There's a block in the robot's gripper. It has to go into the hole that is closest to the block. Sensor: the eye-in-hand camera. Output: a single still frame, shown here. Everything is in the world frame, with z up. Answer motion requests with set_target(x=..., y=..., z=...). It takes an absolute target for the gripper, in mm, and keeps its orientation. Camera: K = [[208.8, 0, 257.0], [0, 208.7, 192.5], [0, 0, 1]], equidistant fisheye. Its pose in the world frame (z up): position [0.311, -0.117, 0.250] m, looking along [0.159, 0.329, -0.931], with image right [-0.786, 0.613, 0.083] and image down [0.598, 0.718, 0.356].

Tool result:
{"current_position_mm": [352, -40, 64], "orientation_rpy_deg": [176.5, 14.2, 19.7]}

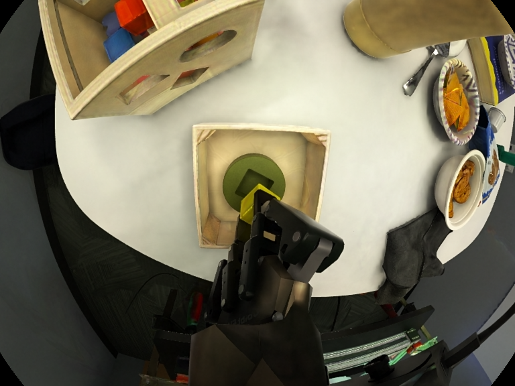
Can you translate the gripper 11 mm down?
set_target(x=352, y=-40, z=53)
